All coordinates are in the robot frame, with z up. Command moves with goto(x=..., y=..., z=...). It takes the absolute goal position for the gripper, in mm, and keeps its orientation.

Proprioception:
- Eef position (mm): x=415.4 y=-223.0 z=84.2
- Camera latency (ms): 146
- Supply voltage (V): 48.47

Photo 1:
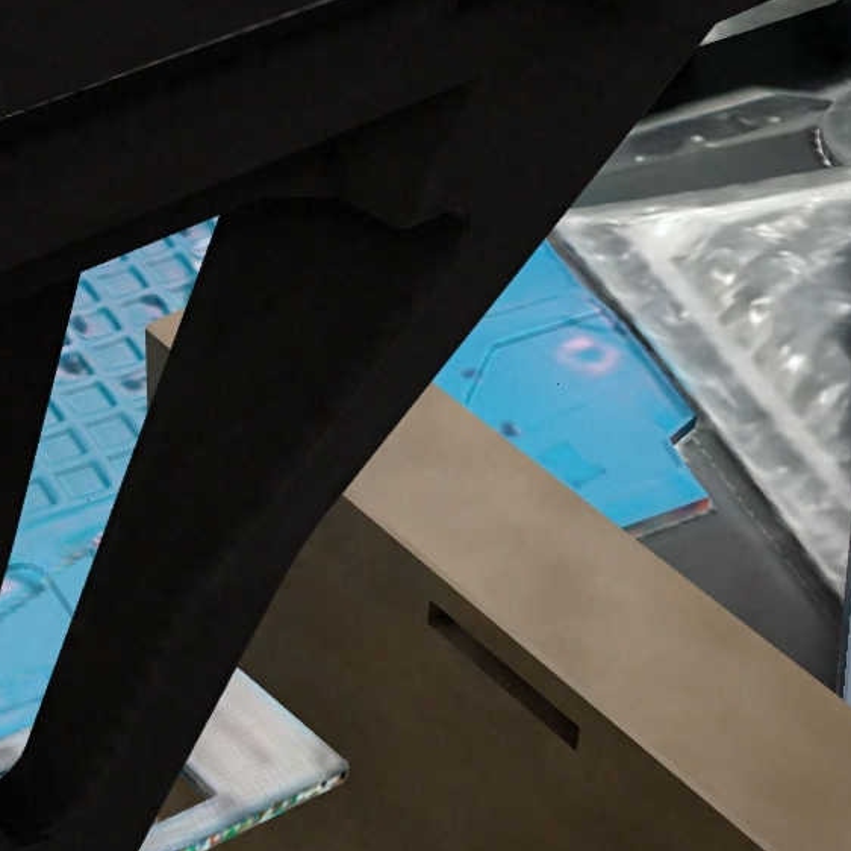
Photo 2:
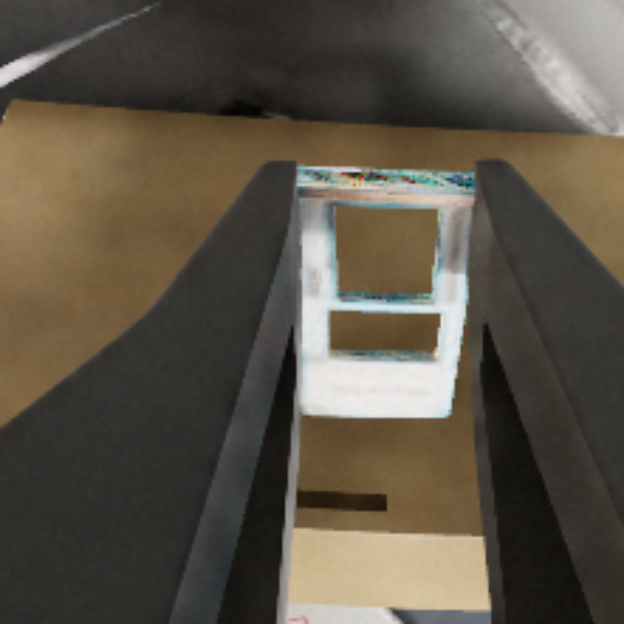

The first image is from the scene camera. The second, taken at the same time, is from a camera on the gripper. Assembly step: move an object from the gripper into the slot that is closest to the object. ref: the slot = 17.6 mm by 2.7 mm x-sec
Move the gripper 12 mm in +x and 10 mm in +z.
goto(x=427.4, y=-223.0, z=94.2)
